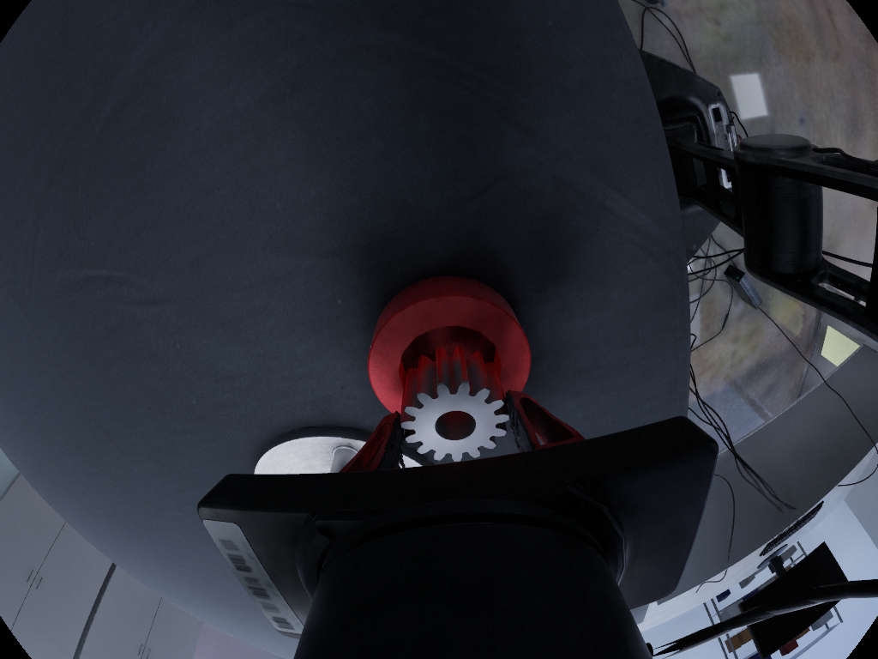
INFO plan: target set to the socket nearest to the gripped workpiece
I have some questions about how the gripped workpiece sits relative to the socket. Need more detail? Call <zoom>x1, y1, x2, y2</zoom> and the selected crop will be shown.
<zoom>360, 300, 560, 500</zoom>
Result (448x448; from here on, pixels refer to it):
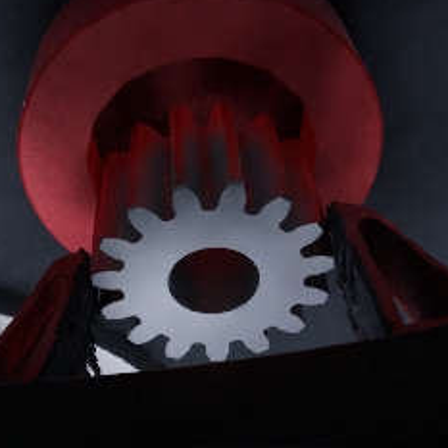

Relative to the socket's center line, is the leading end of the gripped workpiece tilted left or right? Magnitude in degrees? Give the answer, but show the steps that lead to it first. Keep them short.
Leading end at (206, 193)
20 mm back along its center line: (212, 261)
If it were straight, that would be at (213, 260)
The difference has a component of 2.0 px left
At about 5.67 px/mm, that's 2.0 / 5.67 = 0.4 mm
Its tail end leans asin(0.4 / 20) = 1° that way, so its leading end points right
Answer: 1° right

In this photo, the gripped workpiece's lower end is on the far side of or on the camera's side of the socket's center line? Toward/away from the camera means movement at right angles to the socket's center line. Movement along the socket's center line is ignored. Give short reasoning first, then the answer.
Leading end at (206, 193), socket at (202, 160)
Gap along the axis ≈ 3.0 mm
Pushed straight in, it lands at (205, 184)
Its miss has a component of 24.8 px away from the camera
Scale that way ≈ 4.12 px/mm
Offset = 24.8 / 4.12 = 6.0 mm
Answer: Far side
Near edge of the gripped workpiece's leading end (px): (195, 101)
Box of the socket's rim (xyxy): [86, 57, 316, 247]
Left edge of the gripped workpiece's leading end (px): (99, 204)
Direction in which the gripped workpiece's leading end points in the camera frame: [-0.02, -0.47, 0.88]
